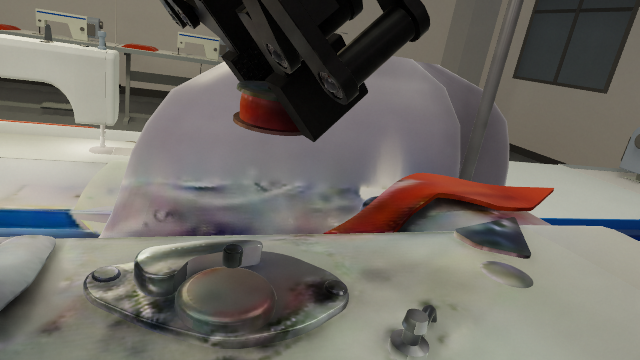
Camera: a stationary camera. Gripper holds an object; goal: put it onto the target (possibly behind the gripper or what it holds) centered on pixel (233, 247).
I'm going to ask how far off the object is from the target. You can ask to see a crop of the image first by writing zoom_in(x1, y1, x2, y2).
zoom_in(180, 70, 390, 280)
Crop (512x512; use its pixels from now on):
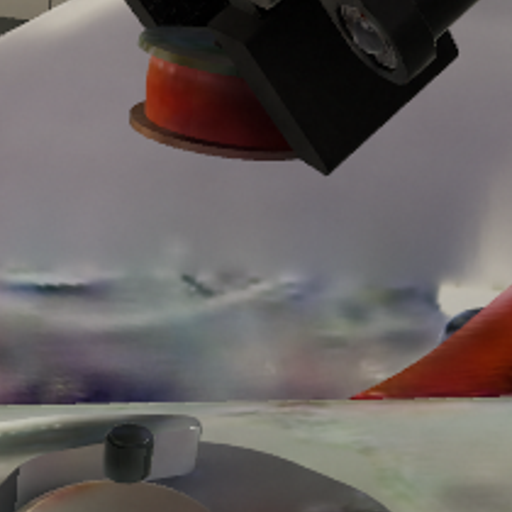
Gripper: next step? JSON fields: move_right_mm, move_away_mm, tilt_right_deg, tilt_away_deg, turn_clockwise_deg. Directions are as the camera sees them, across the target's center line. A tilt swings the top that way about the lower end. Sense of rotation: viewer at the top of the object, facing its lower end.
{"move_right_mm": -6.9, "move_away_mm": -5.4, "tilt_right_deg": 1, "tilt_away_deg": 4, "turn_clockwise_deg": 0}
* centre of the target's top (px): [130, 433]
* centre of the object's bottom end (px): [228, 131]
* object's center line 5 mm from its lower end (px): [233, 85]
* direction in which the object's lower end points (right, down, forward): [-0.15, 0.91, 0.38]
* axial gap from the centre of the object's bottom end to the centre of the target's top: 34.9 mm
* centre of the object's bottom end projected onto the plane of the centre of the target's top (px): [192, 416]
